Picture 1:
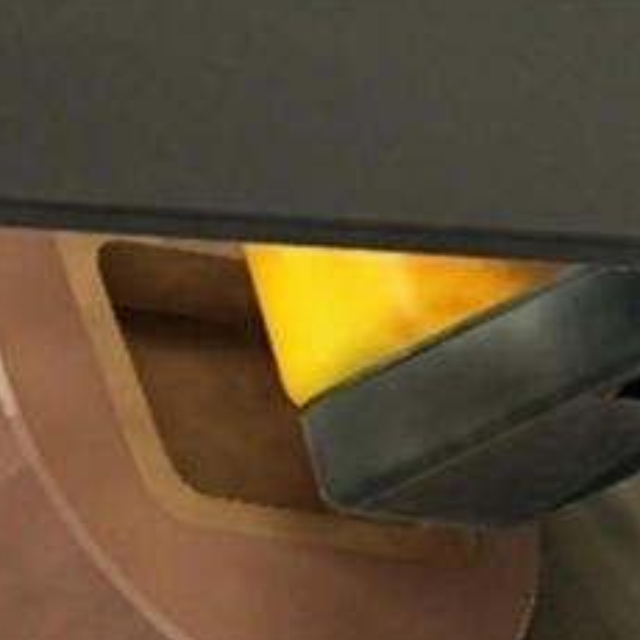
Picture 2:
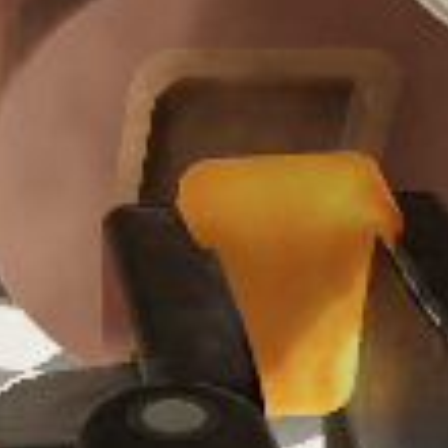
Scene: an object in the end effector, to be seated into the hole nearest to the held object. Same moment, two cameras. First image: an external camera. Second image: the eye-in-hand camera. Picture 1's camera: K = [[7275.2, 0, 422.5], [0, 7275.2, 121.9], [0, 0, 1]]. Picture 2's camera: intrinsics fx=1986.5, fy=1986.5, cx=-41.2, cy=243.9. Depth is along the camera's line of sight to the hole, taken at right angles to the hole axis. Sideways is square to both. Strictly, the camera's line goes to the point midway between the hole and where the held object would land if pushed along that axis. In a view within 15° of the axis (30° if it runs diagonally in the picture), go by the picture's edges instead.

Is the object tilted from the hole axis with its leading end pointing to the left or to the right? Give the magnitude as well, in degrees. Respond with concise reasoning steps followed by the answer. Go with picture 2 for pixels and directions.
Leading end at (258, 245)
10 mm back along its center line: (279, 319)
If it were straight, that would be at (269, 311)
The difference has a component of 8.5 px to the right
At about 12.5 px/mm, that's 8.5 / 12.5 = 0.7 mm
Its back end leans asin(0.7 / 10) = 4° that way, so its leading end points to the left
Answer: 4 degrees left
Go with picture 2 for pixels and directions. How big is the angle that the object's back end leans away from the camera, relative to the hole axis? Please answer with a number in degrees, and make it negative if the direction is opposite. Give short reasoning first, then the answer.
If it were straight, the object would be seen about 33° from end-on
It's seen about 38° from end-on
Its back end leans 38 - 33 = 5° further from the camera, so its leading end points nearer to the camera
Answer: 5
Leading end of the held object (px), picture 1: (371, 325)
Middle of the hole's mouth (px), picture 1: (268, 385)
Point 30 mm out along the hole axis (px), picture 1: (589, 160)
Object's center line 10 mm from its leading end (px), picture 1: (474, 263)
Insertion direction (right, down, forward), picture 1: [-0.67, 0.48, 0.57]
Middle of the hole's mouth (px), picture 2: (243, 194)
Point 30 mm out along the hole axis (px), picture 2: (274, 397)
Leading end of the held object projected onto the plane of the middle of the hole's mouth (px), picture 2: (249, 189)
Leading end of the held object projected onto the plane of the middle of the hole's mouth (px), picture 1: (275, 393)
